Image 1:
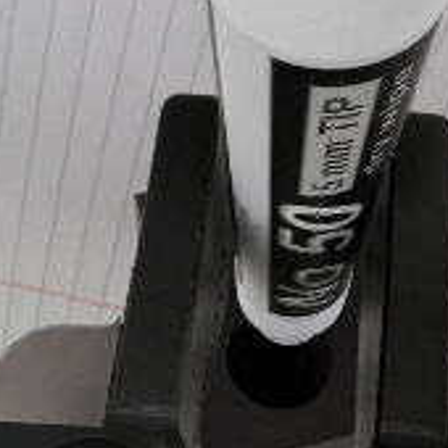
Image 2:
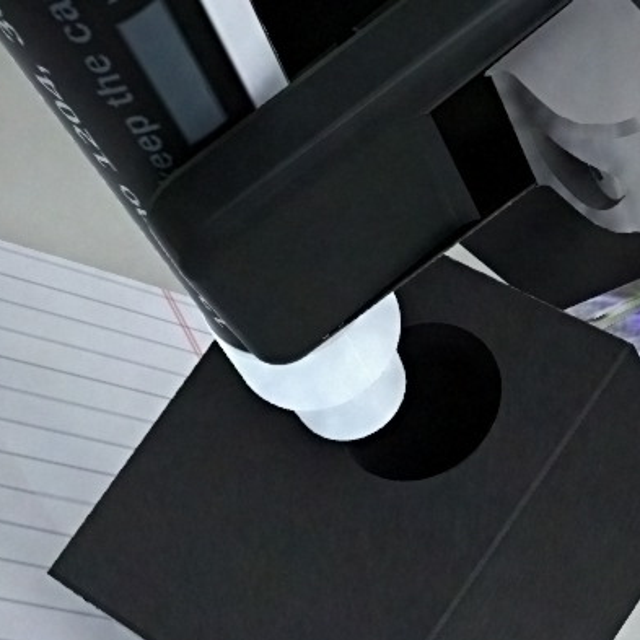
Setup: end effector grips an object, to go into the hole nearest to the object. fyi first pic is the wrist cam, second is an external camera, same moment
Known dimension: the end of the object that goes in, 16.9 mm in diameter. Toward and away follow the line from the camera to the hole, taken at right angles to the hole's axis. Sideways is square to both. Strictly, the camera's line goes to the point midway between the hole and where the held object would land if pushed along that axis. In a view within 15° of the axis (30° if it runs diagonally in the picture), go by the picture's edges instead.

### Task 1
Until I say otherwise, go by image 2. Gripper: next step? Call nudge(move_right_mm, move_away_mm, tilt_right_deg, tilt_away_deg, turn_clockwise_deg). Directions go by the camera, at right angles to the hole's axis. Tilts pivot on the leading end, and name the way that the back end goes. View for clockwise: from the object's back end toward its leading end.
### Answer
nudge(4.8, -0.1, -4, 6, 0)
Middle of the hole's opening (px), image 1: (280, 355)
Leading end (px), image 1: (289, 310)
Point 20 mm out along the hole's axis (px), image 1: (295, 315)
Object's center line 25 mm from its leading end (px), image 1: (294, 259)
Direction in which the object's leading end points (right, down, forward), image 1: [-0.02, 0.38, 0.92]
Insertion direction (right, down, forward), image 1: [-0.12, 0.45, 0.89]
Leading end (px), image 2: (349, 387)
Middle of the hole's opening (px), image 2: (417, 400)
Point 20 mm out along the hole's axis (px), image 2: (350, 312)
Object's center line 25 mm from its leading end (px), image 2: (280, 271)
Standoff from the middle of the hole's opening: 10 mm
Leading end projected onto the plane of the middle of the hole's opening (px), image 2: (382, 427)
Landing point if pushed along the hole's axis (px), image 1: (281, 329)
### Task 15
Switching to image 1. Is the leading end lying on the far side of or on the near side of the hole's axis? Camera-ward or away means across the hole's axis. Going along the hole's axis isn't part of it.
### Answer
Far side
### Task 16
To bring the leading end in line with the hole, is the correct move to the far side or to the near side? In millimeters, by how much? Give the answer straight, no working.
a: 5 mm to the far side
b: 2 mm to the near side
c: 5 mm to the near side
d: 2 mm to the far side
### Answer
c
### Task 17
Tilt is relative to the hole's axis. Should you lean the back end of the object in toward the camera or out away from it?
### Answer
away
